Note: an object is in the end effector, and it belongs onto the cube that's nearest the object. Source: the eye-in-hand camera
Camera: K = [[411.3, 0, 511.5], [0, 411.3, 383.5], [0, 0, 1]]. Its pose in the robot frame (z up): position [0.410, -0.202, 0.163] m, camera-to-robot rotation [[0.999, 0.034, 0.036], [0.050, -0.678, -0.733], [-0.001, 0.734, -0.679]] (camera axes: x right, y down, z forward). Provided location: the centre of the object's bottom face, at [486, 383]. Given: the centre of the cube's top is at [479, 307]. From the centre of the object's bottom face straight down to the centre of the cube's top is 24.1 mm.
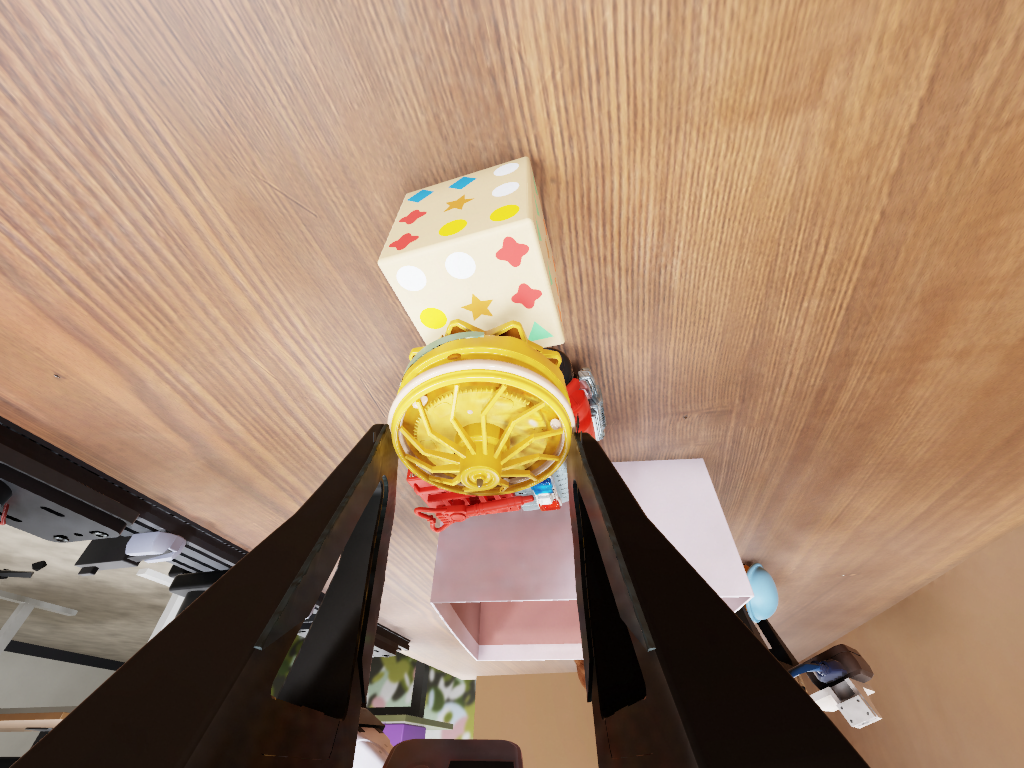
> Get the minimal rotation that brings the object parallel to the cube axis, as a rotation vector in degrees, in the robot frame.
[6, 0, 0]
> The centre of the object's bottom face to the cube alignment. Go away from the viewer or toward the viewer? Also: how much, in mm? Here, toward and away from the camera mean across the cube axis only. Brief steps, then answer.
Leading end at [486, 383], cube at [479, 307]
Gap along the axis ≈ 24.1 mm
Pushed straight on, it lands at [489, 333]
Its miss has a component of 25.1 px away from the viewer
Scale that way ≈ 2.29 px/mm
Offset = 25.1 / 2.29 = 11.0 mm
=> toward, 11.0 mm
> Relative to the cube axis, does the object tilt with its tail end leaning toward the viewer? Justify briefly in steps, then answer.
If it were straight, the object would be seen about 47° from end-on
It's seen about 41° from end-on
Its tail end leans 47 - 41 = 6° toward the viewer, so its leading end points away from the viewer
=> yes
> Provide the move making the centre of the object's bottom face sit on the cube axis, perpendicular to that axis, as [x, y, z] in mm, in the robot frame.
[-3.3, 11.2, 0.0]
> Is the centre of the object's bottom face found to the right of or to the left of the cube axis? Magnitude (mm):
right, 3.9 mm
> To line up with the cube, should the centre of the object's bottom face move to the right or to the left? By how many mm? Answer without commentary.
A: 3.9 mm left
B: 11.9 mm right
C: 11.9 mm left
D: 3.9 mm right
A
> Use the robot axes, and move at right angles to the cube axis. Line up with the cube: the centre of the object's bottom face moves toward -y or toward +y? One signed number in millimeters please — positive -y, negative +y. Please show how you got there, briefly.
Move to the right ≈ -3.9 mm, along [1.00, -0.06, 0.00]
Move away from the viewer ≈ -10.9 mm, along [-0.06, -1.00, 0.00]
y: -3.9 × -0.06 + -10.9 × -1.0 = 11.1 mm
=> -11.1
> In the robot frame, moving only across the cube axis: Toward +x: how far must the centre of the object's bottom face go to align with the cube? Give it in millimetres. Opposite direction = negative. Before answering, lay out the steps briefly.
Move to the right ≈ -3.9 mm, along [1.00, -0.06, 0.00]
Move away from the viewer ≈ -10.9 mm, along [-0.06, -1.00, 0.00]
x: -3.9 × 1.0 + -10.9 × -0.06 = -3.2 mm
=> -3.2
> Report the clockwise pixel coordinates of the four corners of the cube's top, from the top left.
[375, 263], [532, 218], [566, 345], [441, 372]
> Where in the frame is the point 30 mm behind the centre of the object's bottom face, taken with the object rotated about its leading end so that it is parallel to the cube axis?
[481, 467]
